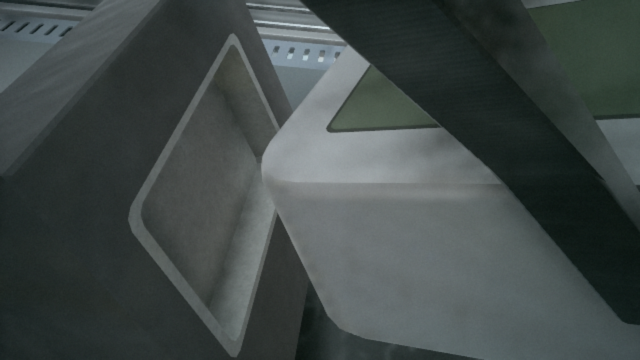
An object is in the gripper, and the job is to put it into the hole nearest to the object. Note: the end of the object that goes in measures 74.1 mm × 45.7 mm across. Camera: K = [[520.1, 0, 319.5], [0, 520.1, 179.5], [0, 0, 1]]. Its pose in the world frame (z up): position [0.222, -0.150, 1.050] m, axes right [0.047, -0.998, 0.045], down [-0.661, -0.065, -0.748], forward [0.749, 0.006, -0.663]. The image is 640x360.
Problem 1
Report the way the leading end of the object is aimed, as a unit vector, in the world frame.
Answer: [0.34, 0.86, -0.37]
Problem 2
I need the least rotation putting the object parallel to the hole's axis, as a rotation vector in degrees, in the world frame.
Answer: [2, 6, 15]
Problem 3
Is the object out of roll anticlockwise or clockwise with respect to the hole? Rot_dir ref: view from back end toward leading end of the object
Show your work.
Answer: Across its leading end, its midline runs from [313, 82] to [365, 222]
Matched to the hole, that would run from [311, 85] to [366, 219]
So it's rolled about 4° clockwise
Answer: clockwise
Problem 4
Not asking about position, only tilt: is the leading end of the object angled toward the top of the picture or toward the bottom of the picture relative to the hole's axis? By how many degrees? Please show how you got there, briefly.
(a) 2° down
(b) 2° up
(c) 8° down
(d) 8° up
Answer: Leading end at [341, 158]
50 mm back along its center line: [555, 154]
If it were straight, that would be at [552, 119]
The difference has a component of 33.9 px toward the bottom of the picture
At about 4.63 px/mm, that's 33.9 / 4.63 = 7.3 mm
Its back end leans asin(7.3 / 50) = 8° that way, so its leading end points toward the top of the picture
Answer: d
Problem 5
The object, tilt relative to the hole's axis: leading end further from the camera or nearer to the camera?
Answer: further
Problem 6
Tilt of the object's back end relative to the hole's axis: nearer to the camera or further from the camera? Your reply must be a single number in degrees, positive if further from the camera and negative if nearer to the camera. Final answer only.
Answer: -13
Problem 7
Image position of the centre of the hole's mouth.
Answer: [234, 178]
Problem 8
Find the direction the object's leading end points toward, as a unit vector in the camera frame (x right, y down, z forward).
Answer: [-0.86, 0.00, 0.51]
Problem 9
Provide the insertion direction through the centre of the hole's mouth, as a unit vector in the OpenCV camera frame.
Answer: [-0.94, 0.17, 0.31]
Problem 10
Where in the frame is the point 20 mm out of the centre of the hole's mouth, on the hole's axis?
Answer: [302, 165]
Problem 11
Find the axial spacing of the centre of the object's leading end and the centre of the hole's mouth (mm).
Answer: 30.7 mm
